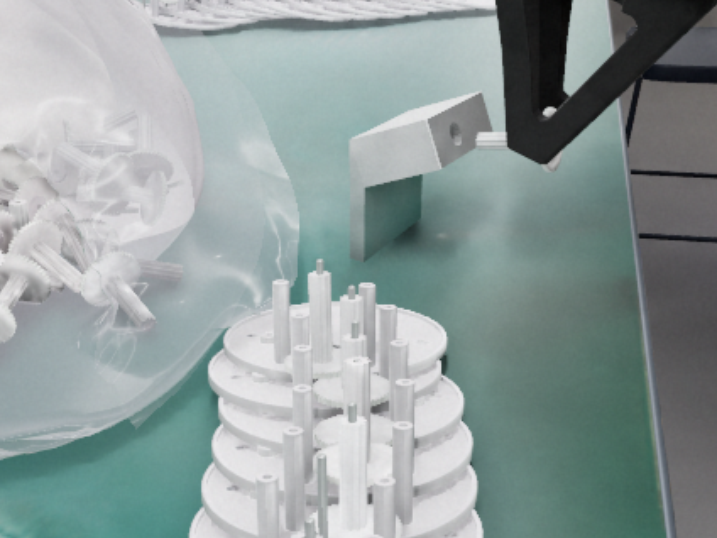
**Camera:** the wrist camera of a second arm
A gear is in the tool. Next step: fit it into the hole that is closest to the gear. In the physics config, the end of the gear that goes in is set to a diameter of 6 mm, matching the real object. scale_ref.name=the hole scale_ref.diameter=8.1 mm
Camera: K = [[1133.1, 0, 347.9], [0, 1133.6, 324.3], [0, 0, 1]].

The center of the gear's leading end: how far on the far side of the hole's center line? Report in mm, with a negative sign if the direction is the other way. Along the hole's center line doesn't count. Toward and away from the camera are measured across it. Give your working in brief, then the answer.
Leading end at (479, 141), hole at (455, 133)
Gap along the axis ≈ 7.2 mm
Pushed straight in, it lands at (460, 146)
Its miss has a component of 1.7 px further from the camera
Scale that way ≈ 1.31 px/mm
Offset = 1.7 / 1.31 = 1.3 mm
=> +1.3

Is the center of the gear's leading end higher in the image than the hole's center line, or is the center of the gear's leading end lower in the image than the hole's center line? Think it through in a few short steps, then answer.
Leading end at (479, 141), hole at (455, 133)
Gap along the axis ≈ 7.2 mm
Pushed straight in, it lands at (460, 146)
Its miss has a component of 12.8 px toward the bottom of the picture
Scale that way ≈ 2.96 px/mm
Offset = 12.8 / 2.96 = 4.3 mm
=> lower

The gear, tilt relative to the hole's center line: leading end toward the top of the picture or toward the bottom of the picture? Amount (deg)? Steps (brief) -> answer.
Leading end at (479, 141)
10 mm back along its center line: (507, 140)
If it were straight, that would be at (505, 134)
The difference has a component of 6.2 px toward the bottom of the picture
At about 3.03 px/mm, that's 6.2 / 3.03 = 2.0 mm
Its back end leans asin(2.0 / 10) = 12° that way, so its leading end points toward the top of the picture
=> up, 12 degrees
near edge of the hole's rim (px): (450, 135)
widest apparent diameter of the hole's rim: 24 px
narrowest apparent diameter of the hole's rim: 11 px
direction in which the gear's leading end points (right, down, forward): [-0.87, -0.06, 0.49]
